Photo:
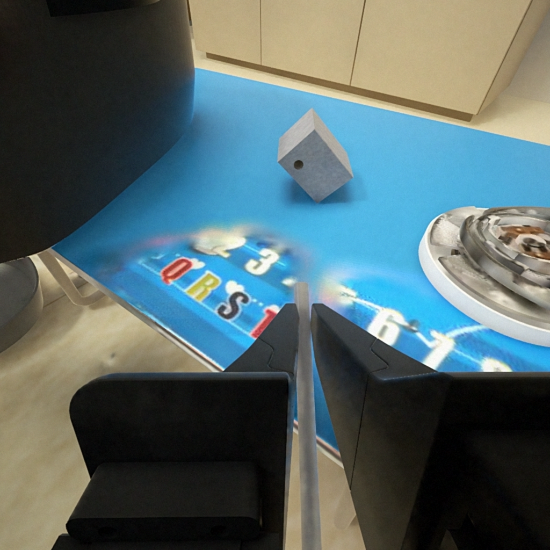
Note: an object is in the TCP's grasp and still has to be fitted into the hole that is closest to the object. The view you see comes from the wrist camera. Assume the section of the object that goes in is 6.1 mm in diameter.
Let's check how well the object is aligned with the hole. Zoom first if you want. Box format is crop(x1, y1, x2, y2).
crop(150, 50, 460, 360)
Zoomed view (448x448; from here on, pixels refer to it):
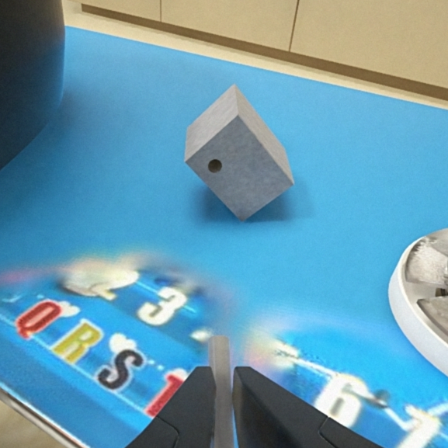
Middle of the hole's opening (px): (214, 166)
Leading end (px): (218, 338)
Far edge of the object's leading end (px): (218, 342)
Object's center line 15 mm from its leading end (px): (220, 390)
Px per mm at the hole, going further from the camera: 1.9
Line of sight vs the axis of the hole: 26°
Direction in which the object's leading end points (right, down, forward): [-0.01, -0.92, 0.39]
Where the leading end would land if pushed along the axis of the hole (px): (214, 149)
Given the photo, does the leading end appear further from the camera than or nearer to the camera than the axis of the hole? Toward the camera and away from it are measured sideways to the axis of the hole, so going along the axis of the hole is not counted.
Nearer
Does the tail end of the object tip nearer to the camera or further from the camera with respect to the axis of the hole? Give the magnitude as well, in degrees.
21° further
